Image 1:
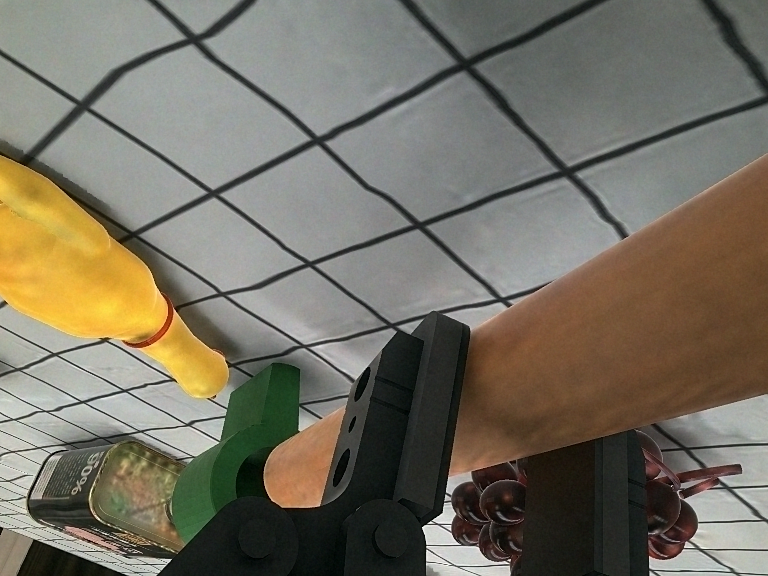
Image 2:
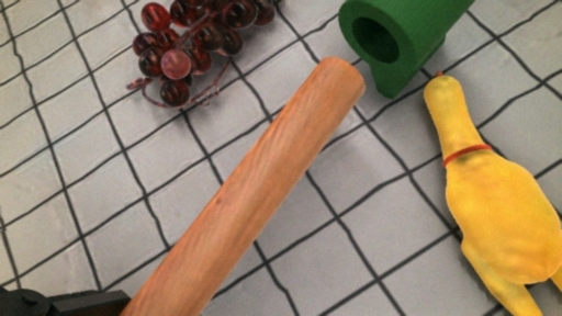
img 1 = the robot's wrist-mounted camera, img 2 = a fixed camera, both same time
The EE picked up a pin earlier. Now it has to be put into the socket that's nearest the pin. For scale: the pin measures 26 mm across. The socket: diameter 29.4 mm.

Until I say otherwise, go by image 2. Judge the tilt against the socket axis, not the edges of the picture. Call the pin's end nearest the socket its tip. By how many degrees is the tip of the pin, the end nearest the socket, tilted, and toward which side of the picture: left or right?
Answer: 5° to the left
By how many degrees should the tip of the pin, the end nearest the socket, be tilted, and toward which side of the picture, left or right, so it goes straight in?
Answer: 5° to the right
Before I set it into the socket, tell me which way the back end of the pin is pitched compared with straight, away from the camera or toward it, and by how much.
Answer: Toward the camera by 8°
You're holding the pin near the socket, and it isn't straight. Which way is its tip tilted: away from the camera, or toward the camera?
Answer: away
